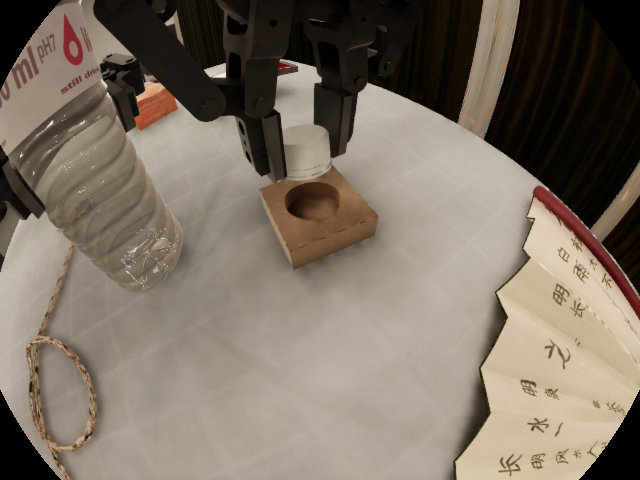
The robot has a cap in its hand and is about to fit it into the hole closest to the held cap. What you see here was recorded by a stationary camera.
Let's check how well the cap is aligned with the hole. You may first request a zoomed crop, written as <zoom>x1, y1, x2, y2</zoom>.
<zoom>220, 110, 360, 250</zoom>
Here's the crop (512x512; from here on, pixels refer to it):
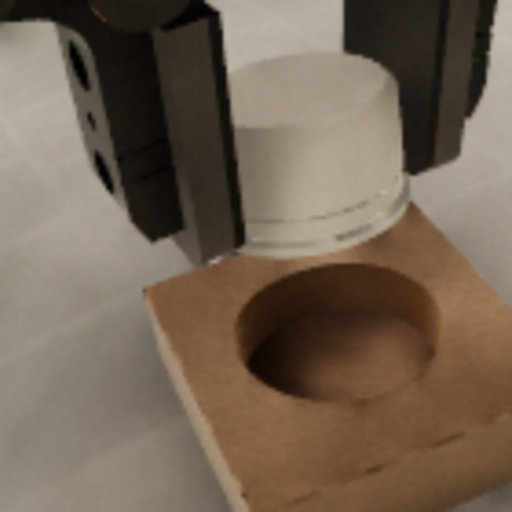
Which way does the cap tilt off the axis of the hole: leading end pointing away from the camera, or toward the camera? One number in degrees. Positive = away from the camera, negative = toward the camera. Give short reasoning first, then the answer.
If it were straight, the cap would be seen about 55° from end-on
It's seen about 60° from end-on
Its top leans 60 - 55 = 5° away from the camera, so its leading end points toward the camera
Final answer: -5
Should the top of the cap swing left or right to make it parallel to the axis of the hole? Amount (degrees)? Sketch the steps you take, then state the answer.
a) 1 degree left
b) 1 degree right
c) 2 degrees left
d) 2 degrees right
Leading end at (303, 199)
10 mm back along its center line: (295, 140)
If it were straight, that would be at (298, 143)
The difference has a component of 2.9 px left
At about 7.05 px/mm, that's 2.9 / 7.05 = 0.4 mm
Its top leans asin(0.4 / 10) = 2° that way, so its leading end points right
Final answer: d
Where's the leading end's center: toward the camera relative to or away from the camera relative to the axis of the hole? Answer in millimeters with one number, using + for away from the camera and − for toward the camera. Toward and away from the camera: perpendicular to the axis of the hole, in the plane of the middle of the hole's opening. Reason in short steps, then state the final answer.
Leading end at (303, 199), hole at (337, 325)
Gap along the axis ≈ 23.9 mm
Pushed straight in, it lands at (314, 316)
Its miss has a component of 10.9 px away from the camera
Scale that way ≈ 4.06 px/mm
Offset = 10.9 / 4.06 = 2.7 mm
Final answer: 2.7
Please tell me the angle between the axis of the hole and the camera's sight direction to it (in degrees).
47
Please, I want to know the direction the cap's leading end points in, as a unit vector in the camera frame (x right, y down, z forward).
[0.08, 0.66, 0.74]
